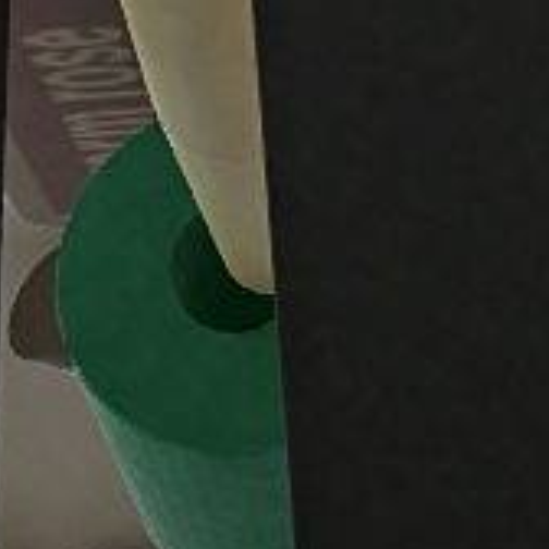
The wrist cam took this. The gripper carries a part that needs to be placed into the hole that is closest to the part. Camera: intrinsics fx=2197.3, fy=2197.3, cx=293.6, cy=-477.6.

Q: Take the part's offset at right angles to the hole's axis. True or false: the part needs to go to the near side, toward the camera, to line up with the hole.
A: False
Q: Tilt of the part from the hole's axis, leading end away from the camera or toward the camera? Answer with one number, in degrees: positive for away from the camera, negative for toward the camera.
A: +5
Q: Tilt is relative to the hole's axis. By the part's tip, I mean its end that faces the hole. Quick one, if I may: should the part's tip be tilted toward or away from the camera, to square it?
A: Toward
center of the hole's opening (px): [235, 266]
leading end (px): [272, 247]
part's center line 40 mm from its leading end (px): [214, 19]
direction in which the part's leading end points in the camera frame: [0.07, 0.59, 0.81]
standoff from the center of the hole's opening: 18 mm
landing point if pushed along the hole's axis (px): [294, 341]
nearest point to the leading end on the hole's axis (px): [208, 167]
